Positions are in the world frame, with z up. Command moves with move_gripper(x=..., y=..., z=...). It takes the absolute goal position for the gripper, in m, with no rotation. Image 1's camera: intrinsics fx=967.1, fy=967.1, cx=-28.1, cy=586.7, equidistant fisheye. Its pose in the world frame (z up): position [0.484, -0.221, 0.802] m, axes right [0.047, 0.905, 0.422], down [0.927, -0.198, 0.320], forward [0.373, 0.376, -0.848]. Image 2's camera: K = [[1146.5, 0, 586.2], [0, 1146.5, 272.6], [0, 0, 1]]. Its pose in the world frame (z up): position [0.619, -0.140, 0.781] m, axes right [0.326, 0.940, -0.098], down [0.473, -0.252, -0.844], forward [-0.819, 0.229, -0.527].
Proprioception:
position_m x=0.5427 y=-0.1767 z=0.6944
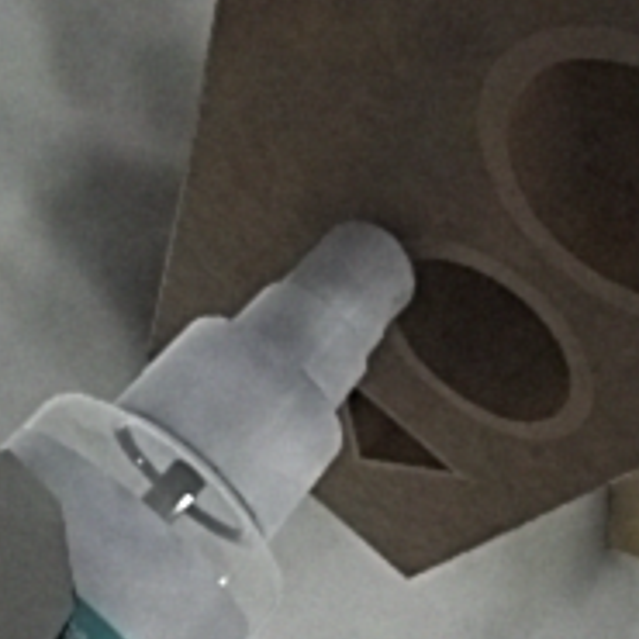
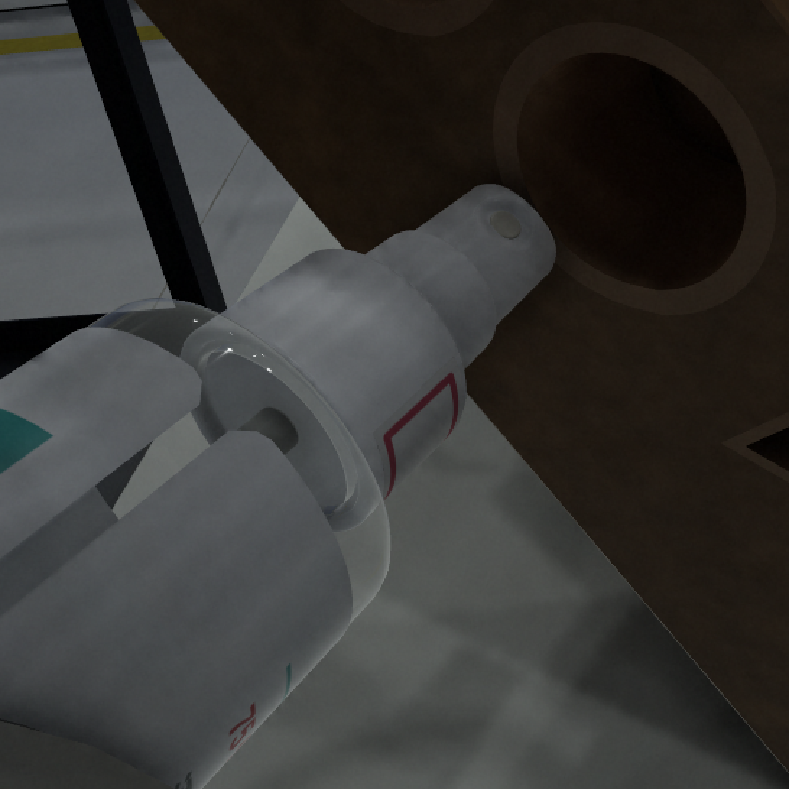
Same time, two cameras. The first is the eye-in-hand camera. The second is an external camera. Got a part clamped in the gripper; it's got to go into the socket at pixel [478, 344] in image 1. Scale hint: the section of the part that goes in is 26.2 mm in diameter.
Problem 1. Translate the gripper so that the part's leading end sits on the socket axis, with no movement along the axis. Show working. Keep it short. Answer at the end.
Now at x=0.5427 y=-0.1767 z=0.6944
Move by x=0.0129 y=0.0108 z=0.0098
x: 0.5427 + 0.0129 = 0.5556
y: -0.1767 + 0.0108 = -0.1659
z: 0.6944 + 0.0098 = 0.7042
Answer: move_gripper(x=0.5556, y=-0.1659, z=0.7042)
